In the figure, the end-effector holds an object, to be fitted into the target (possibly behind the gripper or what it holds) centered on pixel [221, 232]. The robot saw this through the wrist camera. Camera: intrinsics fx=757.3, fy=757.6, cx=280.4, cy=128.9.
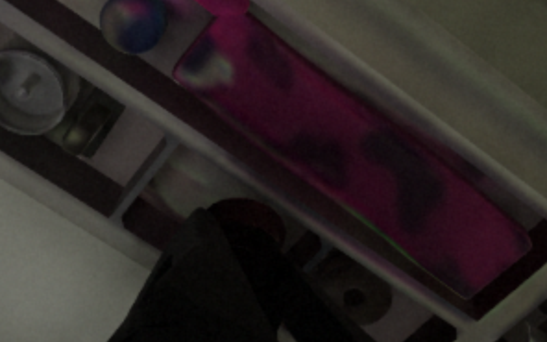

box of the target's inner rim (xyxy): [115, 142, 328, 313]
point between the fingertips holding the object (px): [227, 250]
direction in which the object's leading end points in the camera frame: [0.09, -0.61, 0.79]
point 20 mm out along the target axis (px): [209, 283]
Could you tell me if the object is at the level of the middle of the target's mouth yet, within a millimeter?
no
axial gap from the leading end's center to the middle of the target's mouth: 5 mm
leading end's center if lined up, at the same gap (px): [218, 245]
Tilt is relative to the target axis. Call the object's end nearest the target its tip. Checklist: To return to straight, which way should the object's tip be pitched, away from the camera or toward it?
The tip should be pitched 11° away from the camera.
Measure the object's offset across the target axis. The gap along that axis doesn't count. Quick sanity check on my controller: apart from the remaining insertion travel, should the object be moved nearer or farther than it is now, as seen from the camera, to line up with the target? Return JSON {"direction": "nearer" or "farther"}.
{"direction": "farther"}
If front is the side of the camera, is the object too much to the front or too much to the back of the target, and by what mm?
Too much to the front, 6 mm.
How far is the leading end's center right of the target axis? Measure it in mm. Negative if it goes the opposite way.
5
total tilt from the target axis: 11 degrees
